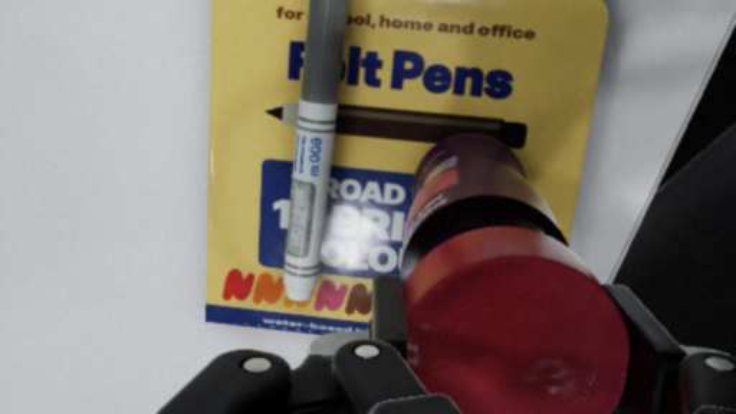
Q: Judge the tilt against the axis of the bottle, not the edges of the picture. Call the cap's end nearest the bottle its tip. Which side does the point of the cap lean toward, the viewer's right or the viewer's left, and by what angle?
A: The viewer's left, 4°

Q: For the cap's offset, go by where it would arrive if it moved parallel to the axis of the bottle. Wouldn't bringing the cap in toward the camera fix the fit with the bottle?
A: No

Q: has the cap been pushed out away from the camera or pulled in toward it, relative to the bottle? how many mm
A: pulled in toward the camera, 3 mm

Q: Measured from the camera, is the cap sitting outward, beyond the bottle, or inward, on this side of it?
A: Inward
